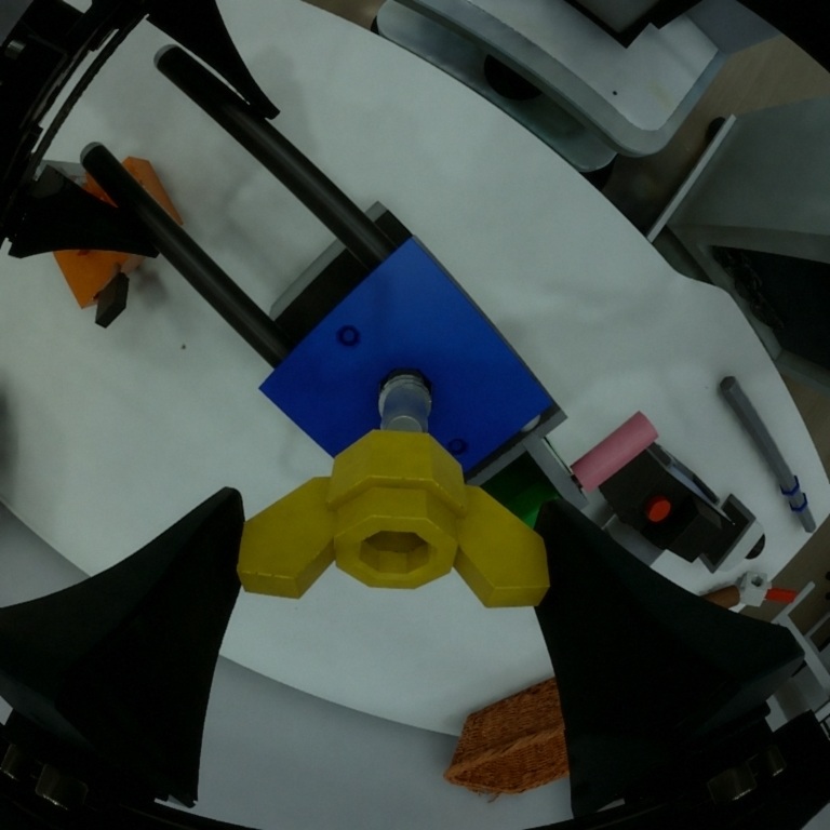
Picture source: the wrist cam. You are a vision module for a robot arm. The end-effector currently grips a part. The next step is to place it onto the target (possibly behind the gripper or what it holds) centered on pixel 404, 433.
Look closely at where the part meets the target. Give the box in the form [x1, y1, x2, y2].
[180, 390, 500, 710]
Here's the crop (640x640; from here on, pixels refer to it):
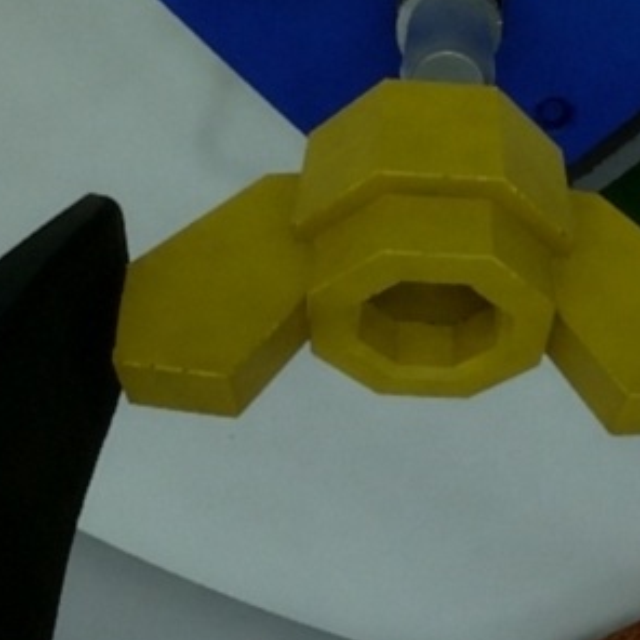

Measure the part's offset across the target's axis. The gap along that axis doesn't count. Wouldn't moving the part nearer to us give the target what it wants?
Yes

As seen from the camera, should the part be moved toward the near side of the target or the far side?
near

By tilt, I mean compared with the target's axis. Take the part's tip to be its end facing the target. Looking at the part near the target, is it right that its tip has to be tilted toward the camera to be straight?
No

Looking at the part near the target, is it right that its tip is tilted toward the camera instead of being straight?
Yes

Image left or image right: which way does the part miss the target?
Image left

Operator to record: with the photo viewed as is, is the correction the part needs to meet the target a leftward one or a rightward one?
Rightward

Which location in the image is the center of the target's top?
(447,86)

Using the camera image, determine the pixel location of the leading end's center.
(432,178)

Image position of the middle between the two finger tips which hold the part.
(428,277)

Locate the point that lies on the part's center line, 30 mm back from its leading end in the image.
(428,355)

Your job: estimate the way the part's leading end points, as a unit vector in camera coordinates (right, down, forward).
[-0.02, -0.55, 0.83]

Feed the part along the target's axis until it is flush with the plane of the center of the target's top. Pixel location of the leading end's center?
(436,98)
